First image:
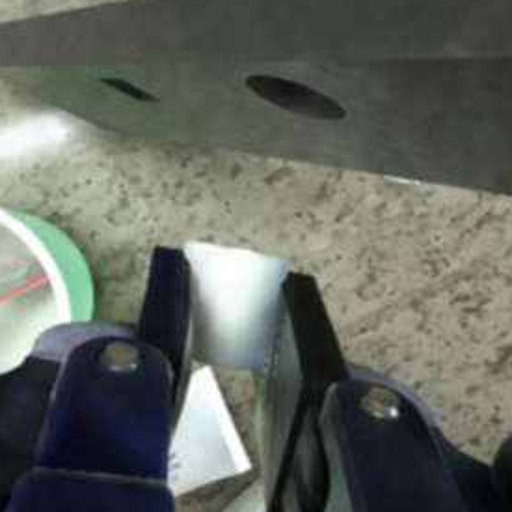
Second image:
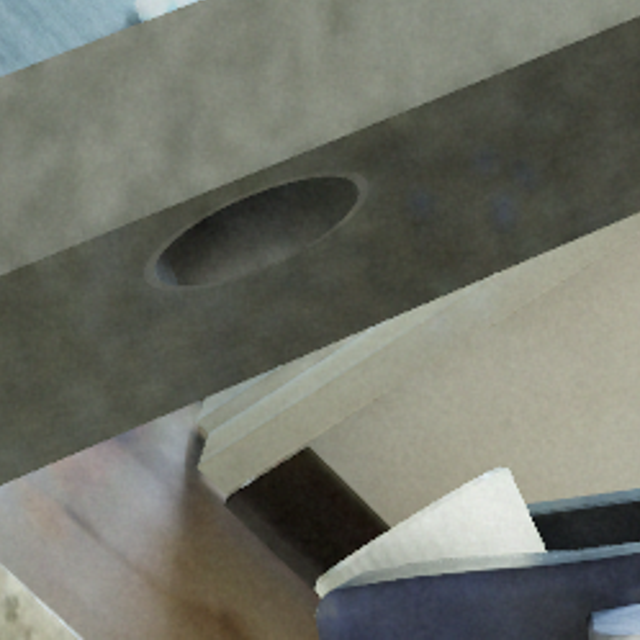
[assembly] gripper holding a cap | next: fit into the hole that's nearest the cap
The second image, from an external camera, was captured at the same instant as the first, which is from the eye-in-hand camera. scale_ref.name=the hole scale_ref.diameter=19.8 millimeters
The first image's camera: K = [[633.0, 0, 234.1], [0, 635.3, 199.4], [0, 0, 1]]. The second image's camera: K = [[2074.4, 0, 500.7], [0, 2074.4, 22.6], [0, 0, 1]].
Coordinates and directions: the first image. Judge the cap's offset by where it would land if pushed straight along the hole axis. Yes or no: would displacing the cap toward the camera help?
No
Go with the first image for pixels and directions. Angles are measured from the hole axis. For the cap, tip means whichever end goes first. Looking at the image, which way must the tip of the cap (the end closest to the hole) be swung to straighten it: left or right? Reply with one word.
right
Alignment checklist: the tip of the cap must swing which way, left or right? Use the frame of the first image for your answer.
right
